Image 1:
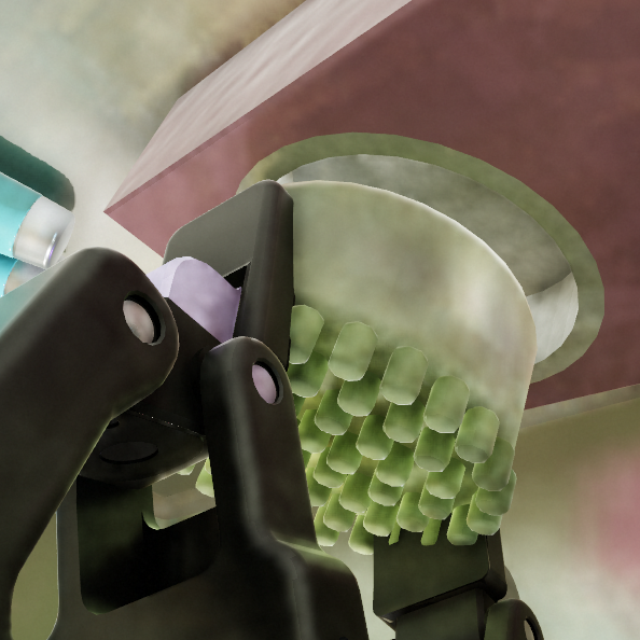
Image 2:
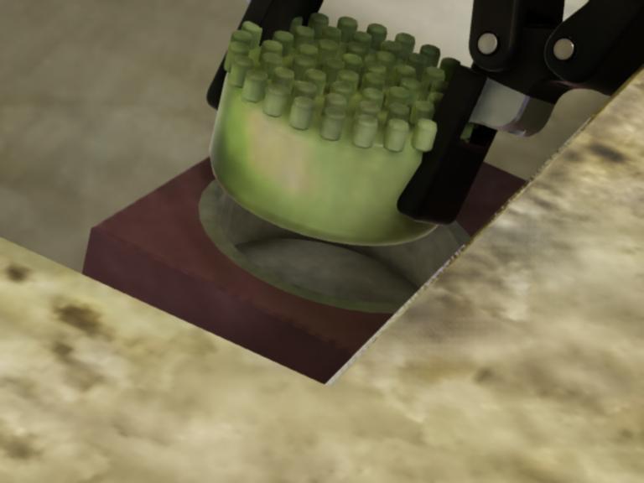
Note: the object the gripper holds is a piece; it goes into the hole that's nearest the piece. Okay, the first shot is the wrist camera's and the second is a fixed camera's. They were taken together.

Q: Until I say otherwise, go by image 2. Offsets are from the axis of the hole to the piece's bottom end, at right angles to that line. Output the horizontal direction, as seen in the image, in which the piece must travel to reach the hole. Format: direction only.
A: right

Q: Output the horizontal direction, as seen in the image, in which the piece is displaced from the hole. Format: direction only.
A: left

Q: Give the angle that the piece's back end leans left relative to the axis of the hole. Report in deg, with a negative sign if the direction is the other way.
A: 0.4

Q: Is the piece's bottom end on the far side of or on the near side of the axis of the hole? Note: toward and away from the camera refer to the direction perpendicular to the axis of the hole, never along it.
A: far side

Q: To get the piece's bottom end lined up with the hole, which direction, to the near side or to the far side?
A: near side

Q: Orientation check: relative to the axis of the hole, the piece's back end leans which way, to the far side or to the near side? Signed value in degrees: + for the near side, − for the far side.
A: -1.5
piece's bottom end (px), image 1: (372, 297)
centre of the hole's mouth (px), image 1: (410, 280)
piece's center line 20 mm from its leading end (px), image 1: (337, 387)
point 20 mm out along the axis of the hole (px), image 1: (380, 366)
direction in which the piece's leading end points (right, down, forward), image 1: [0.26, -0.74, 0.61]
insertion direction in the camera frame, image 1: [0.27, -0.76, 0.59]
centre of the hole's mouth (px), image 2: (341, 233)
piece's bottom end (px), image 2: (326, 191)
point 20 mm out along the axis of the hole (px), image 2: (359, 164)
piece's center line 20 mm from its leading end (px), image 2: (344, 119)
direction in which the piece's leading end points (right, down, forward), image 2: [-0.22, 0.86, 0.45]
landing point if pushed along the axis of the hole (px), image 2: (318, 223)
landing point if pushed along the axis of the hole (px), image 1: (387, 259)
